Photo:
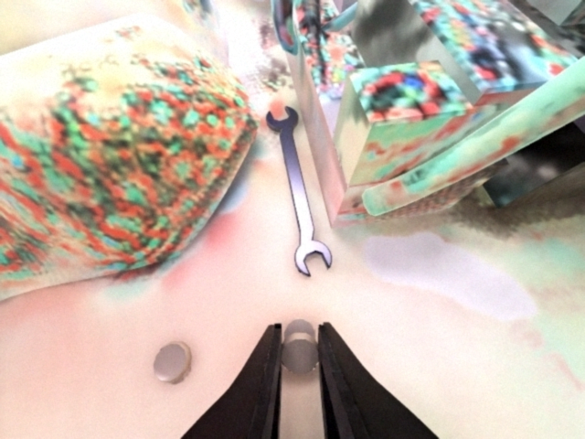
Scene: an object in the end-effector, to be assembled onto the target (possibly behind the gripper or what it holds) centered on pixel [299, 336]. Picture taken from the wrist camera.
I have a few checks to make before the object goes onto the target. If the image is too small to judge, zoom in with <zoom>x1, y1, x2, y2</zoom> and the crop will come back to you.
<zoom>230, 300, 350, 420</zoom>
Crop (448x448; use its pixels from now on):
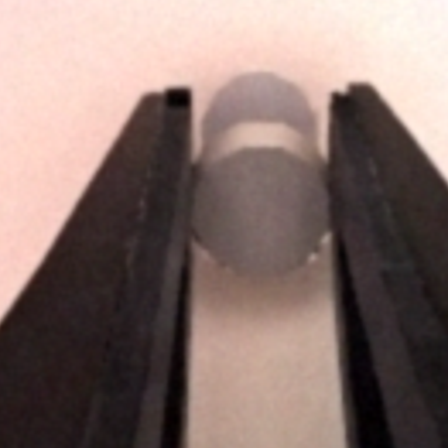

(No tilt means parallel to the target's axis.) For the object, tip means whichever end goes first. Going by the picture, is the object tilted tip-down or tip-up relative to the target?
tip-up

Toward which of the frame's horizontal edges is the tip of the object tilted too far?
Toward the top edge

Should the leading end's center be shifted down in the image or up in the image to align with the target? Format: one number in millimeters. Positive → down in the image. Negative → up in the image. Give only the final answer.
-4

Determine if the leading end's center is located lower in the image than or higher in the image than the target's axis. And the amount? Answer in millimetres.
lower, 4 mm

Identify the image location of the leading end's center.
(259, 183)

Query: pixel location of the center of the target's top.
(259, 135)

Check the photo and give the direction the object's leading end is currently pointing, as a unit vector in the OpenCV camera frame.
[0.00, -0.07, 1.00]

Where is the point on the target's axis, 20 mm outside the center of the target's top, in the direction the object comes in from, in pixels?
(264, 148)

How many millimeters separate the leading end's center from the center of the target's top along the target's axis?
Unclear from nearly end-on: roughly 5 to 18 mm. A look from the side would settle it.

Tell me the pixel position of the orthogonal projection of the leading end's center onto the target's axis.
(261, 141)

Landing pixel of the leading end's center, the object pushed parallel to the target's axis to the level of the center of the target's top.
(257, 174)
